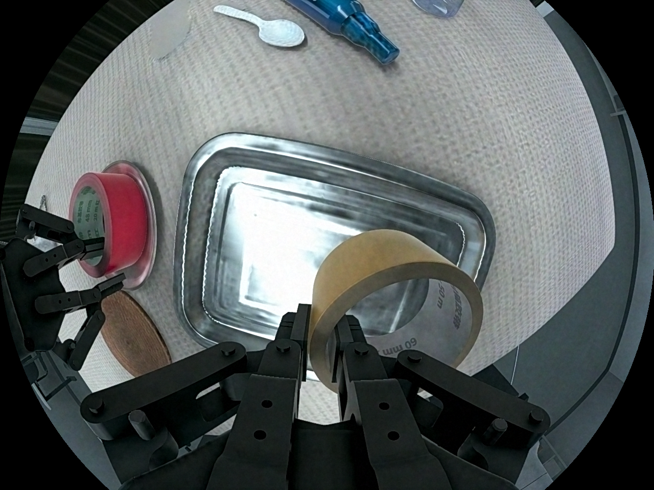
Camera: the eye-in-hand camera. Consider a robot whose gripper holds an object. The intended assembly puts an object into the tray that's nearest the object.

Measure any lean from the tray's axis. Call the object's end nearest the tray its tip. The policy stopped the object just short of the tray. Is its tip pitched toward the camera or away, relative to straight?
Its tip is pitched toward the camera.
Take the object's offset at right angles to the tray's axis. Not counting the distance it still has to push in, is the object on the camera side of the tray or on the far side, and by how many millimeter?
On the far side, 11 mm.
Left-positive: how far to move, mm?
34 mm
